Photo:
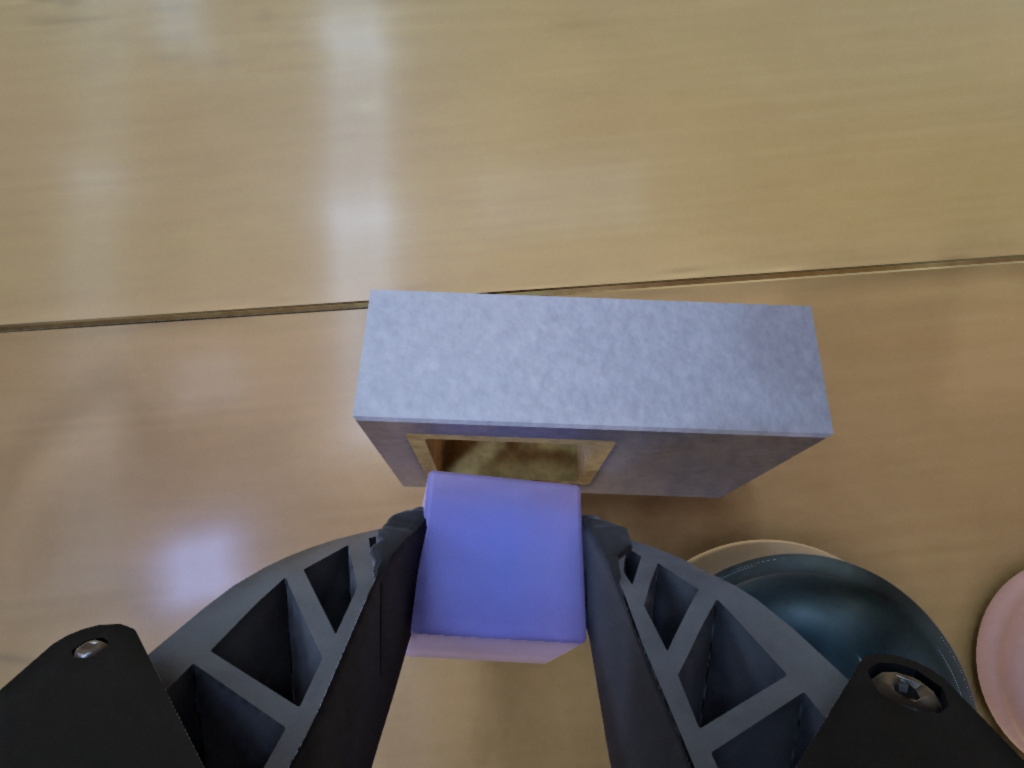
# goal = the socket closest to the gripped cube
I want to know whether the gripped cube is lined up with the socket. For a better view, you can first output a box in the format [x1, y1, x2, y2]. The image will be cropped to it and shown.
[300, 350, 650, 700]
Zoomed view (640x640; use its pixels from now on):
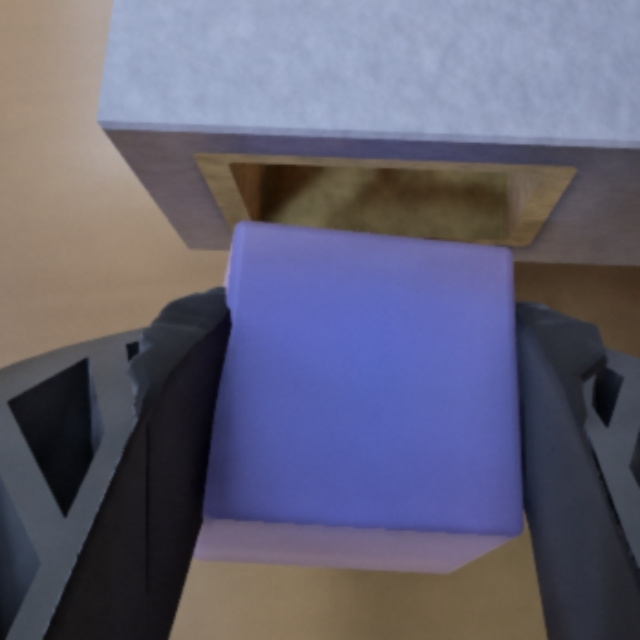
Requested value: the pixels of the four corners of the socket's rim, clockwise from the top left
(226, 162), (543, 173), (507, 240), (255, 231)
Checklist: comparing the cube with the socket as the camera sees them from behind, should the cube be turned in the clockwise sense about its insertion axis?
No
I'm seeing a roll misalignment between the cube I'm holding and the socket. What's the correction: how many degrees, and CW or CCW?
10° CCW
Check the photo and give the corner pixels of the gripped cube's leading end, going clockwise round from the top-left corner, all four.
(236, 216), (515, 244), (450, 329), (218, 308)
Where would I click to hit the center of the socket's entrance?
(383, 205)
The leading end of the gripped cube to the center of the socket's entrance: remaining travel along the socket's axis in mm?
7 mm
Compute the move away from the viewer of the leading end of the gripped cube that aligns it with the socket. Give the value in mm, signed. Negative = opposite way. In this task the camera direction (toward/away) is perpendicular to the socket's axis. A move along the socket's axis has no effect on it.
-5
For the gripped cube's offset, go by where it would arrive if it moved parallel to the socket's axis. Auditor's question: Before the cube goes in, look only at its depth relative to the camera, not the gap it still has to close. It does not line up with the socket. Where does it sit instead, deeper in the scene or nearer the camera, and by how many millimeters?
Deeper in the scene, 5 mm
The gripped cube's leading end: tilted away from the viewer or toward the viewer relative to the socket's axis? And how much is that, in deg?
away, 11°
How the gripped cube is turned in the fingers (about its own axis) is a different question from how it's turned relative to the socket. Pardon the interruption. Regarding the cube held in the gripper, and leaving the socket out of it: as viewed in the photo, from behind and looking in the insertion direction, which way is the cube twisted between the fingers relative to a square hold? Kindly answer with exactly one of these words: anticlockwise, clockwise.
clockwise
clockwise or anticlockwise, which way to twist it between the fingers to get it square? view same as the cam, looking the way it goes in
anticlockwise
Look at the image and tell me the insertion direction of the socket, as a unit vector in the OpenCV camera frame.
[0.03, -0.93, 0.37]
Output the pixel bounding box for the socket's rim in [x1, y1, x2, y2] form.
[226, 162, 543, 240]
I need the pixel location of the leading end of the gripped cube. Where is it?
(355, 279)
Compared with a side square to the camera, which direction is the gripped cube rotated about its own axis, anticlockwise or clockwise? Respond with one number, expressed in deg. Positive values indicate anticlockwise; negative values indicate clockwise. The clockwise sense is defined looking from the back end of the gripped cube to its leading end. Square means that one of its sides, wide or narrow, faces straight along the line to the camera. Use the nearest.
-9
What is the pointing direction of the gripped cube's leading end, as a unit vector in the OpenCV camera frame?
[0.02, -0.84, 0.54]
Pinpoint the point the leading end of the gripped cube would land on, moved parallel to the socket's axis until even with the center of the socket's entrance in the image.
(358, 216)
